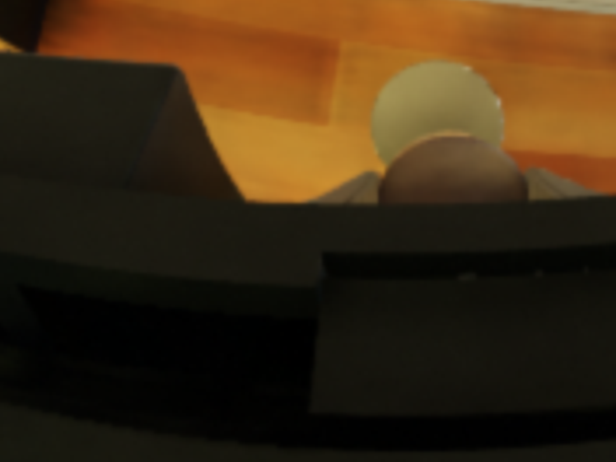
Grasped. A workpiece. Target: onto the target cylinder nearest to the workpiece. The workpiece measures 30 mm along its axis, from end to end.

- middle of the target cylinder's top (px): (437, 124)
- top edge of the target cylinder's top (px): (437, 59)
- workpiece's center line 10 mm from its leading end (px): (450, 200)
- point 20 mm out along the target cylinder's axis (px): (443, 121)
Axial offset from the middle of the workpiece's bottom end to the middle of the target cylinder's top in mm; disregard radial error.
Can't tell exactly when looking along the axis: roughly 0 to 8 mm. A side view would settle it.
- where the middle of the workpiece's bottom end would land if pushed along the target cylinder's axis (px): (447, 195)
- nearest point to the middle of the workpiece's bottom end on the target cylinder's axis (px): (437, 124)
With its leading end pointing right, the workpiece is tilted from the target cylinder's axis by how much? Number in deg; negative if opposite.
+2.2
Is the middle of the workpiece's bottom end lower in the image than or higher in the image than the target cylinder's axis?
lower
